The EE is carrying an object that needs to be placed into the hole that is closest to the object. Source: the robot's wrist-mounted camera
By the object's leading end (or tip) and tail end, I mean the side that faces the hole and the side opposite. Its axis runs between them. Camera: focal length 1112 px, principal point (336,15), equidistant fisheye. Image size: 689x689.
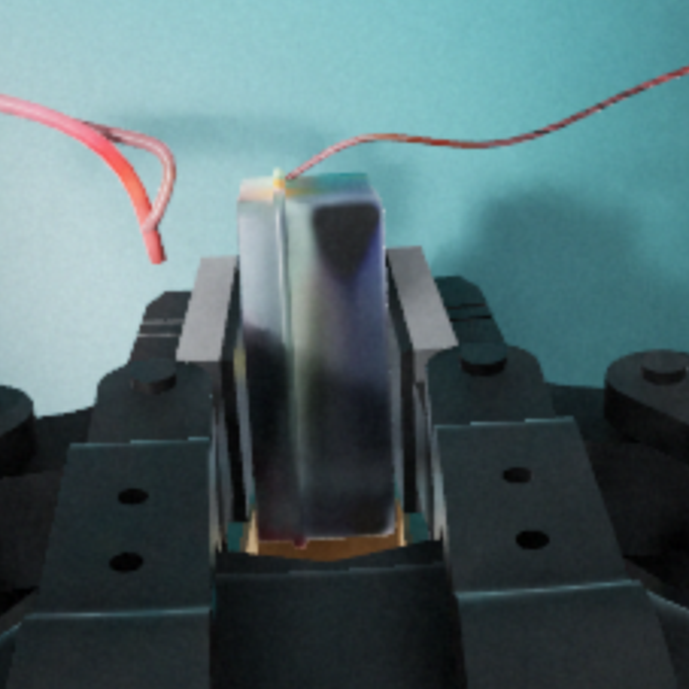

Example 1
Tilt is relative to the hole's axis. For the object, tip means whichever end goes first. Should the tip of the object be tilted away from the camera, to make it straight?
Yes

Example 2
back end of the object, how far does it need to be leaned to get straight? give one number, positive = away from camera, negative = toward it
-2.4°

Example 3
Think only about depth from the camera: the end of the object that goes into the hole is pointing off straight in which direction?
Toward the camera

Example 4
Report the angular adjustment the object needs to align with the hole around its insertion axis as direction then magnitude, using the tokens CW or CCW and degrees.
CW 3.3

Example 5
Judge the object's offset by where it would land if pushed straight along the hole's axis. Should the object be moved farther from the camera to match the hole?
No

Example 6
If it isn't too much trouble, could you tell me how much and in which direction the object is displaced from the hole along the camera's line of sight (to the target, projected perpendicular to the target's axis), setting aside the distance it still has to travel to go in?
5 mm away from the camera
